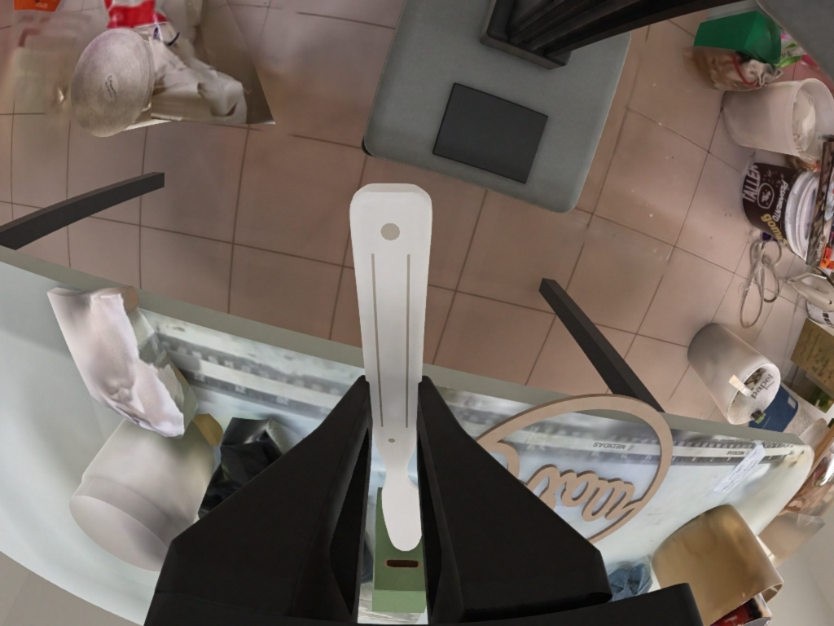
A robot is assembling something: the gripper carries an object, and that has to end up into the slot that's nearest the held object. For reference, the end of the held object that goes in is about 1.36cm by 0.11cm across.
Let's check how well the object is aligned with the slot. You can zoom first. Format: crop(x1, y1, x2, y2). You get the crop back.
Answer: crop(320, 500, 440, 620)
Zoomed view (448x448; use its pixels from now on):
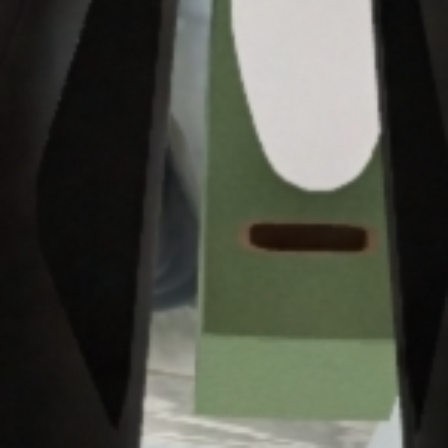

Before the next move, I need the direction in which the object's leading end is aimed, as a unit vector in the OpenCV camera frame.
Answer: [-0.02, 0.78, 0.62]

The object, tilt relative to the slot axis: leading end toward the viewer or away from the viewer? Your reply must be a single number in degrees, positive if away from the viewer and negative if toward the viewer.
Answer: 14

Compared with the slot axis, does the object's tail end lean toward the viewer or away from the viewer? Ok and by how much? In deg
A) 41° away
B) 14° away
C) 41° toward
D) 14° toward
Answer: D

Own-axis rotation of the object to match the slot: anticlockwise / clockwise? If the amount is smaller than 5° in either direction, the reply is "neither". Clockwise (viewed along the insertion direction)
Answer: neither

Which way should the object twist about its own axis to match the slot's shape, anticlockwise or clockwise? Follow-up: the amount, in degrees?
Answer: 2° anticlockwise

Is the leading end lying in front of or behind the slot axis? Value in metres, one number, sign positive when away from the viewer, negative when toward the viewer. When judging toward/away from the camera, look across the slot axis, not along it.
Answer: 0.0000

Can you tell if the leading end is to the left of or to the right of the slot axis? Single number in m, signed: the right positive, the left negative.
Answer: -0.0001

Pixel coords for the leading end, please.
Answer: (318, 186)

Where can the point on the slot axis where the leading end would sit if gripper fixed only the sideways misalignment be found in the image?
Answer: (318, 186)

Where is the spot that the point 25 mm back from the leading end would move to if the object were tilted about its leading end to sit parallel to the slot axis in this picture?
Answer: (336, 92)

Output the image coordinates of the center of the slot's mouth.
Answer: (308, 237)

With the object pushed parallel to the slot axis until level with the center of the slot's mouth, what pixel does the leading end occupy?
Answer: (308, 237)

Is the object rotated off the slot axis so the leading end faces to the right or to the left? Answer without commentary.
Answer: Right

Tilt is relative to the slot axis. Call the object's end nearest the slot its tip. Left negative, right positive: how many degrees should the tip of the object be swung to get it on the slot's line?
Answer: -4°

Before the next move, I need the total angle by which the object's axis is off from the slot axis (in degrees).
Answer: 14
